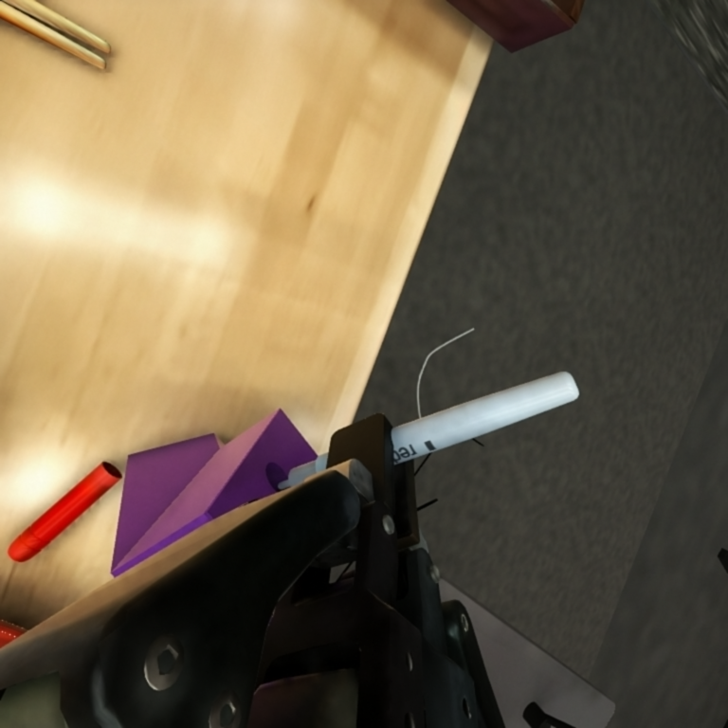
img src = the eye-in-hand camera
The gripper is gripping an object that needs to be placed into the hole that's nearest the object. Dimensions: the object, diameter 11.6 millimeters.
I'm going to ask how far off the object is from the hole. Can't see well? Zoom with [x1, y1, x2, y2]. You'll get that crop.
[240, 450, 340, 550]
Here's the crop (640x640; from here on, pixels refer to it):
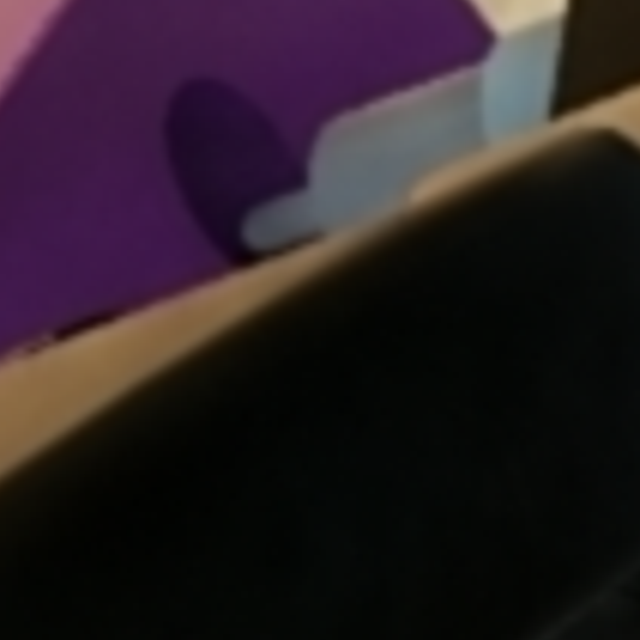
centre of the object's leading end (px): [248, 234]
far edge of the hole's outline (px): [291, 150]
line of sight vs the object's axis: 50°
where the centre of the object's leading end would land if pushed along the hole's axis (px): [245, 236]

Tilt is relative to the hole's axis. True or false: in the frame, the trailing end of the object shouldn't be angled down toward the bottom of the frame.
True

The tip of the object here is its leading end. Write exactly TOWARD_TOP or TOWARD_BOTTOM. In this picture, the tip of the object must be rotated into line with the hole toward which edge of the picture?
TOWARD_BOTTOM

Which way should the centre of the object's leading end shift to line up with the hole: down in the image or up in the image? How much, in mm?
2.9 mm up

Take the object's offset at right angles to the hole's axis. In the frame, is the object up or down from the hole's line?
It's down from the line in the frame.

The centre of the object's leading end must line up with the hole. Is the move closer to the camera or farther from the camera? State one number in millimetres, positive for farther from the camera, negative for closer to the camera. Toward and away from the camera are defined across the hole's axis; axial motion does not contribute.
2.9

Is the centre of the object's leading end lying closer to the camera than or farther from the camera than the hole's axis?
closer

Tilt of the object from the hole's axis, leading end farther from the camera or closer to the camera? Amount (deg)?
11° farther
